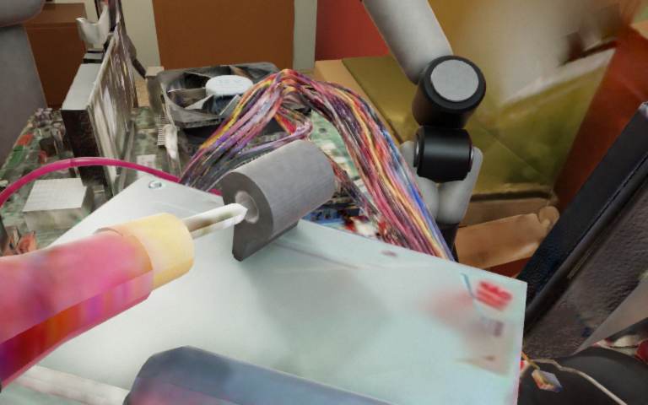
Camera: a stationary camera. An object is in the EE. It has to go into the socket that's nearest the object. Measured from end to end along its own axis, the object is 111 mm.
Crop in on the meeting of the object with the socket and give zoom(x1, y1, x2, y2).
zoom(150, 150, 280, 280)
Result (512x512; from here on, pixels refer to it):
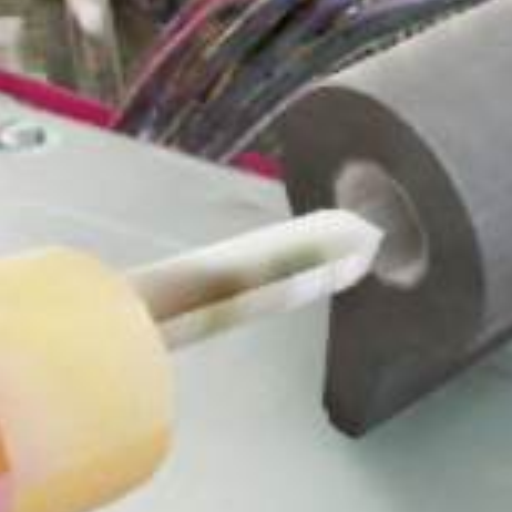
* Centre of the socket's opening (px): (379, 224)
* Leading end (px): (384, 231)
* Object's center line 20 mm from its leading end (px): (184, 301)
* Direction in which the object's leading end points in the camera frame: [0.49, -0.21, 0.84]
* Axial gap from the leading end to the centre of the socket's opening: 2 mm
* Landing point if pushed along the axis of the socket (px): (403, 220)
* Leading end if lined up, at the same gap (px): (359, 235)

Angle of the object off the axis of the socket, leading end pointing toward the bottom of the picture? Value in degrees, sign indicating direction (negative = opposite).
7

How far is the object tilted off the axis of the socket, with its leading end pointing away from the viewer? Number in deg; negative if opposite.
18

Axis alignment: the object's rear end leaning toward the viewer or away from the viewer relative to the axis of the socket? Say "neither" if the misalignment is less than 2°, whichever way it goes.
Toward

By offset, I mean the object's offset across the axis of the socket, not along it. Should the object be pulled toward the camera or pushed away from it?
pushed
